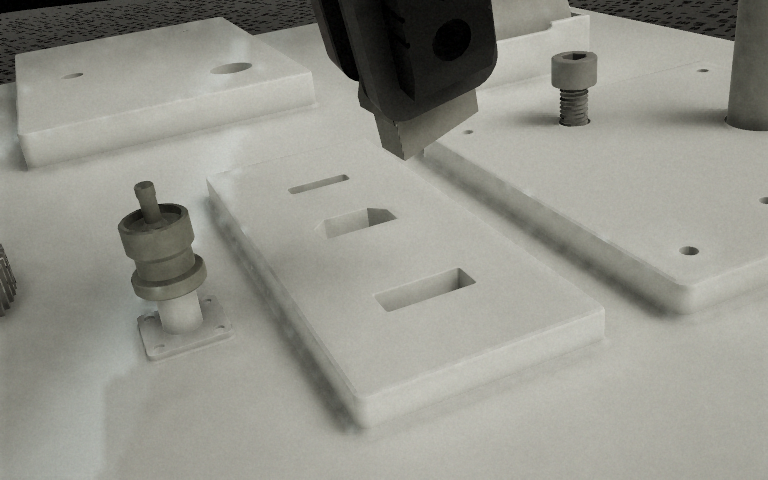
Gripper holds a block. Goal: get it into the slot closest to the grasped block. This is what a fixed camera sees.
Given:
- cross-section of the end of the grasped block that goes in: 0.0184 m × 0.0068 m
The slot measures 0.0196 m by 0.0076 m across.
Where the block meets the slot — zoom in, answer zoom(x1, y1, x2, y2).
zoom(220, 30, 580, 390)
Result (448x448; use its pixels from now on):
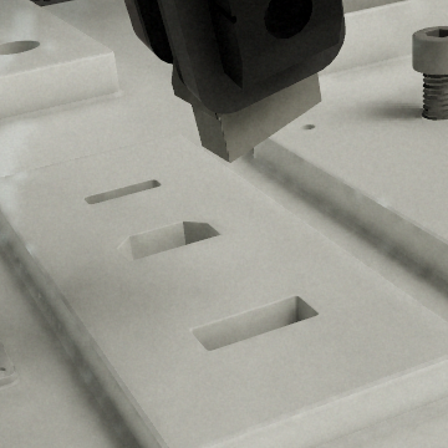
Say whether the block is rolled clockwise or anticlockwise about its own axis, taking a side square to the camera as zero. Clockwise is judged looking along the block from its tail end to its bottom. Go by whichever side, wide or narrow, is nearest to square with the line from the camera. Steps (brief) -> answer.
Across its bottom, its midline runs from [215, 154] to [307, 93]
Square to the camera, that would run from [202, 135] to [322, 110]
So it's rolled about 35° anticlockwise
Answer: anticlockwise
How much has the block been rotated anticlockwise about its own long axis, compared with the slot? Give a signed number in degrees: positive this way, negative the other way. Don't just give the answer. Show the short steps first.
Across its bottom, its midline runs from [215, 154] to [307, 93]
Matched to the slot, that would run from [208, 148] to [314, 98]
So it's rolled about 12° anticlockwise
Answer: 12
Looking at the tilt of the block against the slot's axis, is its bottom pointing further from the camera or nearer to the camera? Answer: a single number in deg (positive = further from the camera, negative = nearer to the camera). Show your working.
If it were straight, the block would be seen about 71° from end-on
It's seen about 54° from end-on
Its tail end leans 71 - 54 = 17° nearer to the camera, so its bottom points further from the camera
Answer: 17
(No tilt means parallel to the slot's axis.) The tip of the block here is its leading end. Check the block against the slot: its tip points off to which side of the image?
Right
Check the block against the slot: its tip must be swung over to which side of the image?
Left
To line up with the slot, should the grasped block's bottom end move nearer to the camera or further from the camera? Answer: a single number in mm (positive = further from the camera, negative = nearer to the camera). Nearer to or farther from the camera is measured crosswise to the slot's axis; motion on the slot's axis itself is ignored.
-6.3
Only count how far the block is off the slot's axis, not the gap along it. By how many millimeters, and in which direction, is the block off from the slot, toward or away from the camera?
6.3 mm away from the camera
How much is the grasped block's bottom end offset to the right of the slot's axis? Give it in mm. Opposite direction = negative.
4.0
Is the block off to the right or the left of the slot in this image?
The right
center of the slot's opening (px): [254, 321]
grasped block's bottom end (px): [262, 123]
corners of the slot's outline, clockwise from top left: [189, 329], [296, 294], [319, 313], [208, 350]
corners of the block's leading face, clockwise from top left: [201, 145], [292, 85], [322, 100], [230, 163]
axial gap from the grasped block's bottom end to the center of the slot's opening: 30.6 mm
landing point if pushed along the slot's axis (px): [276, 299]
